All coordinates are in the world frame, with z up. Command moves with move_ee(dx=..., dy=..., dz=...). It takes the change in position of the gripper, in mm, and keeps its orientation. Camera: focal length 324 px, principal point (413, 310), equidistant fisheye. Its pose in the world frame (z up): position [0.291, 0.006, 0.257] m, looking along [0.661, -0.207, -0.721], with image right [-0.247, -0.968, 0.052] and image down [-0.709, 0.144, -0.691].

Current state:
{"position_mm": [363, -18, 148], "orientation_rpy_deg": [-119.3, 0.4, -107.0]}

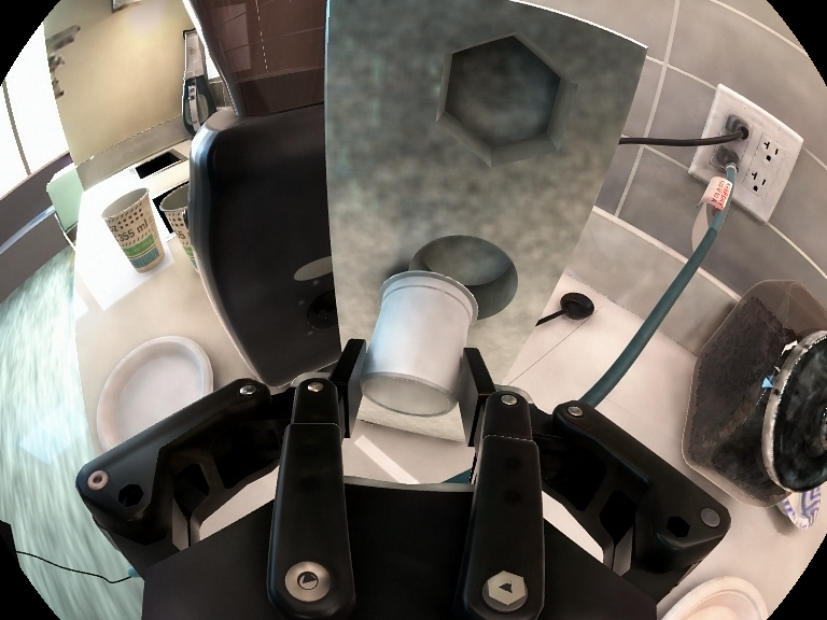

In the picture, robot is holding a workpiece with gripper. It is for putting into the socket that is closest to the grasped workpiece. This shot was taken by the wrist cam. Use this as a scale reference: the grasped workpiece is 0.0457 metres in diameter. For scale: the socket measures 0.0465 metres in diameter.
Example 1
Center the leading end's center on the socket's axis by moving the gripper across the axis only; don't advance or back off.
move_ee(dx=-6, dy=-12, dz=16)
